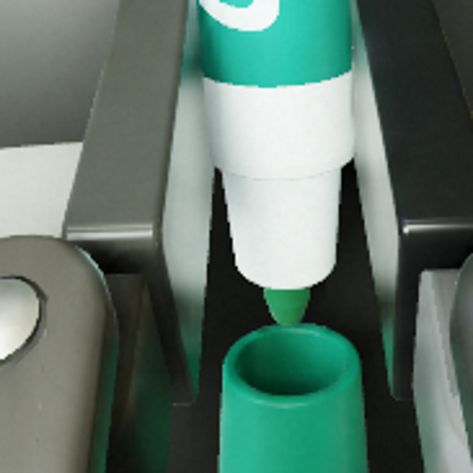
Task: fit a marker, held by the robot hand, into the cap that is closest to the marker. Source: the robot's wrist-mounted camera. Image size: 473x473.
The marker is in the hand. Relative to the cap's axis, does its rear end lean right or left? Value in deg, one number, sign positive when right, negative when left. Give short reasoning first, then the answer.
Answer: Leading end at [288, 318]
30 mm back along its center line: [276, 65]
If it were straight, that would be at [269, 59]
The difference has a component of 6.1 px right
At about 9.27 px/mm, that's 6.1 / 9.27 = 0.7 mm
Its rear end leans asin(0.7 / 30) = 1° that way, so its leading end points left
So: 1

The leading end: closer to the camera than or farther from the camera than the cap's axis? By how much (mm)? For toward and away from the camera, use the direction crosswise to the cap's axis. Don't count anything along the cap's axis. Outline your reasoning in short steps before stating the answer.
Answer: Leading end at [288, 318], cap at [290, 359]
Gap along the axis ≈ 7.0 mm
Pushed straight in, it lands at [292, 376]
Its miss has a component of 16.3 px closer to the camera
Scale that way ≈ 5.39 px/mm
Offset = 16.3 / 5.39 = 3.0 mm
So: Closer, 3.0 mm

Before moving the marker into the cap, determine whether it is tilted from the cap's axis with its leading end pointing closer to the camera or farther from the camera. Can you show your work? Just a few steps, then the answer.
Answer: If it were straight, the marker would be seen about 59° from end-on
It's seen about 54° from end-on
Its rear end leans 59 - 54 = 5° closer to the camera, so its leading end points farther from the camera
So: Farther
